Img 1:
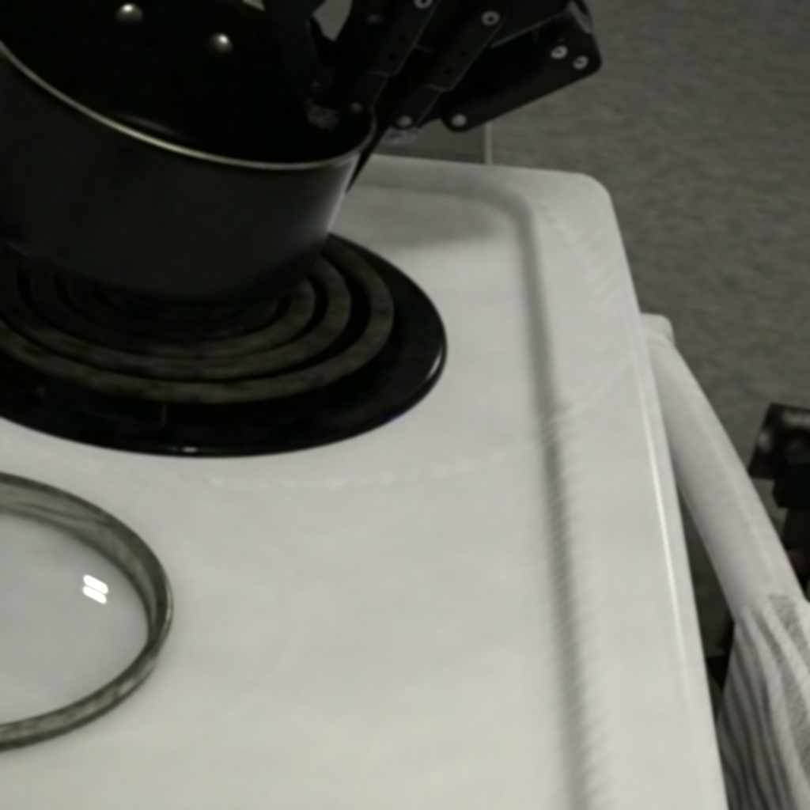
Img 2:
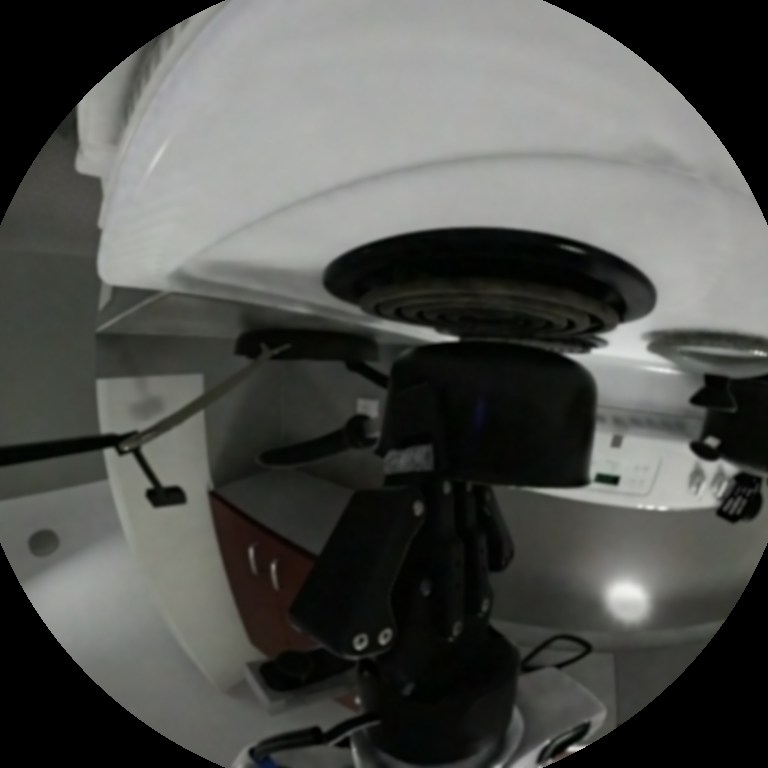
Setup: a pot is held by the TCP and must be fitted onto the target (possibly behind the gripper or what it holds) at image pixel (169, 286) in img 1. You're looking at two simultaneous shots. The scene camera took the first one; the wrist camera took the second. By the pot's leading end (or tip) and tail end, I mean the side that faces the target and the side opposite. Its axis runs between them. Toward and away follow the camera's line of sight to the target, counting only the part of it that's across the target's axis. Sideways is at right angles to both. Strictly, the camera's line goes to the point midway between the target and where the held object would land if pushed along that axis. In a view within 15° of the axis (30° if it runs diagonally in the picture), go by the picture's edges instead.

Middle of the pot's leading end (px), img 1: (124, 214)
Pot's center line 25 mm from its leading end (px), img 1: (146, 153)
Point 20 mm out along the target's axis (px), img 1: (172, 235)
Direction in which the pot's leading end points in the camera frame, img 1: [-0.34, 0.81, 0.47]
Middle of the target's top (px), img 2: (487, 322)
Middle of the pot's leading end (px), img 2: (495, 369)
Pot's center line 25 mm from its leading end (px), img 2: (491, 407)
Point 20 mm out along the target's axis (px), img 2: (485, 354)
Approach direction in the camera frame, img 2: [0.07, -0.99, -0.10]
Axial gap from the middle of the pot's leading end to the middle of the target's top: 28.4 mm
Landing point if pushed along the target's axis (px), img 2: (498, 326)
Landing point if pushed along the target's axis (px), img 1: (120, 287)
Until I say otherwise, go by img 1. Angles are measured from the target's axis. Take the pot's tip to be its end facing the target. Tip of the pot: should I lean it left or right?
Right.
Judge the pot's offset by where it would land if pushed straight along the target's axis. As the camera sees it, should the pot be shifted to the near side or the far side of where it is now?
the far side
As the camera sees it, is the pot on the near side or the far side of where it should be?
the near side
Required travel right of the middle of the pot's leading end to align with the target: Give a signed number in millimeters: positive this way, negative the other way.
17.1
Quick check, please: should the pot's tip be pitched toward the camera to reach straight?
Yes
